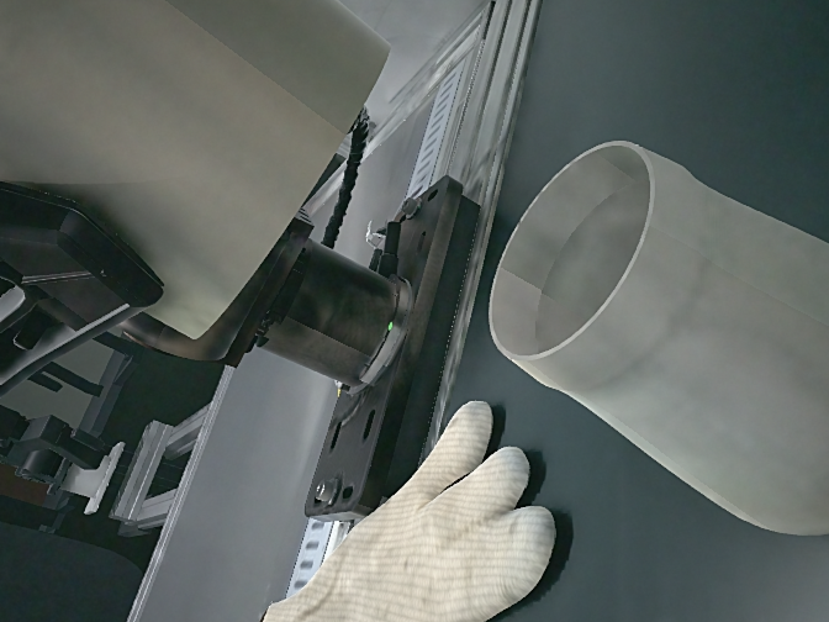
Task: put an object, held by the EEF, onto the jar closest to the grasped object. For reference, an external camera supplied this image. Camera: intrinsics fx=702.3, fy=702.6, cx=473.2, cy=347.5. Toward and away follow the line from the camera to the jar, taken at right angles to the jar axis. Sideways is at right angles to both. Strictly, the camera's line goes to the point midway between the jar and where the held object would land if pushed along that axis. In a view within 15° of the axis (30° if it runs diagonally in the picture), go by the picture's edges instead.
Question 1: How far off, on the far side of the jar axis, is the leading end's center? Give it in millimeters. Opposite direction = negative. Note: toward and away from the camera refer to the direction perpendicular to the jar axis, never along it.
-13
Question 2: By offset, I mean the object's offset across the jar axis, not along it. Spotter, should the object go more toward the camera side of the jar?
No
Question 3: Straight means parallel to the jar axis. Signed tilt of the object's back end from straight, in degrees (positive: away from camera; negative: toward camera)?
+4°
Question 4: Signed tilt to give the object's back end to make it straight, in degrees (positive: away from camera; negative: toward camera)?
-4°
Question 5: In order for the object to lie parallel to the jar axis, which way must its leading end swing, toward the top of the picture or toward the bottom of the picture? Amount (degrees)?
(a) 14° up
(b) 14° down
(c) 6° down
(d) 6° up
d
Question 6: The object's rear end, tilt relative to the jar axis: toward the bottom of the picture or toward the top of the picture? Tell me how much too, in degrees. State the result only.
6° up
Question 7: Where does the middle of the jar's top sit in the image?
(562,249)
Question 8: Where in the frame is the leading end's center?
(287,190)
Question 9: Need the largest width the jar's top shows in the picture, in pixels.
249
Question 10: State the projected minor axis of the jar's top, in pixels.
120
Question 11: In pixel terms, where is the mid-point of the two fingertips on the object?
(216,102)
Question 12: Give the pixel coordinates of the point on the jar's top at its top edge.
(625,138)
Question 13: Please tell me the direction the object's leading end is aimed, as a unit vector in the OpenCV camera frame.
[0.76, 0.50, 0.40]
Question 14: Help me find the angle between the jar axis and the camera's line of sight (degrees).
61
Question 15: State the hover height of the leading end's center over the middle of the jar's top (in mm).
51
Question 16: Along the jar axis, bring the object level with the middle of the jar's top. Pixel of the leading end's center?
(554,332)
